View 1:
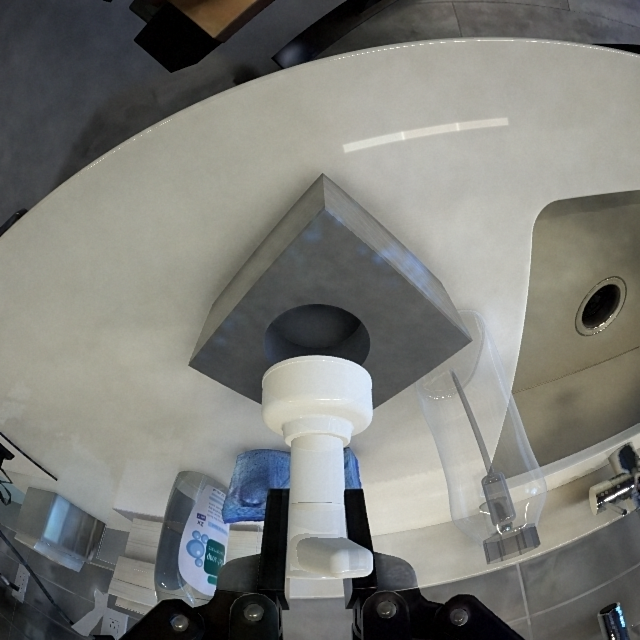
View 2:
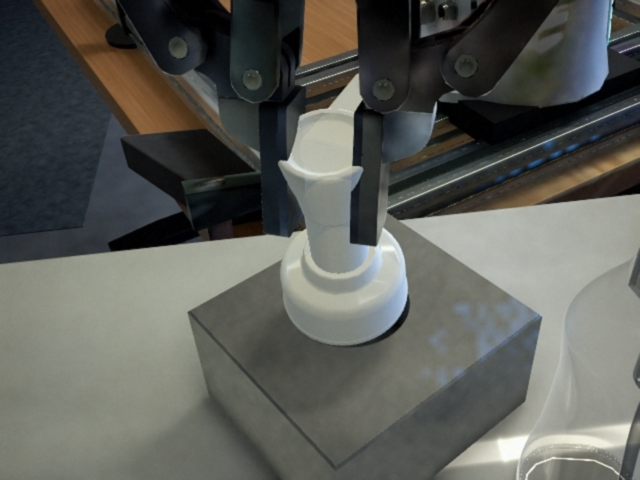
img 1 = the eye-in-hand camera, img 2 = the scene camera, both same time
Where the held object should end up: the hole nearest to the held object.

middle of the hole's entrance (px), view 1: (316,348)
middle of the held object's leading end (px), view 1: (316,385)
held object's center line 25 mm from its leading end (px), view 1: (316,447)
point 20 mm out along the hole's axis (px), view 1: (316,386)
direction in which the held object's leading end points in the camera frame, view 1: [0.00, -0.77, 0.64]
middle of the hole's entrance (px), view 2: (349,302)
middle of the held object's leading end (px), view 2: (345,291)
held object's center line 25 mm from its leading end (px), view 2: (338,246)
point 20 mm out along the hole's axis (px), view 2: (347,260)
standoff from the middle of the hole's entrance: 12.9 mm
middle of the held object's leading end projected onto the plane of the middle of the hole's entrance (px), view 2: (346,317)
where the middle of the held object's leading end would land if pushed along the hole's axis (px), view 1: (316,361)
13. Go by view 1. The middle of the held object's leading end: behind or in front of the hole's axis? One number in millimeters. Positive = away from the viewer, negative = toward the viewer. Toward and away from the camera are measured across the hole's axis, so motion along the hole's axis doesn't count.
7.6
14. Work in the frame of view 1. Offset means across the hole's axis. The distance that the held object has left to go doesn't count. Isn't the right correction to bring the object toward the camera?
Yes
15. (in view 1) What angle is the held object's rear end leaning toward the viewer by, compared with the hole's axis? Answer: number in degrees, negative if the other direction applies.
-12
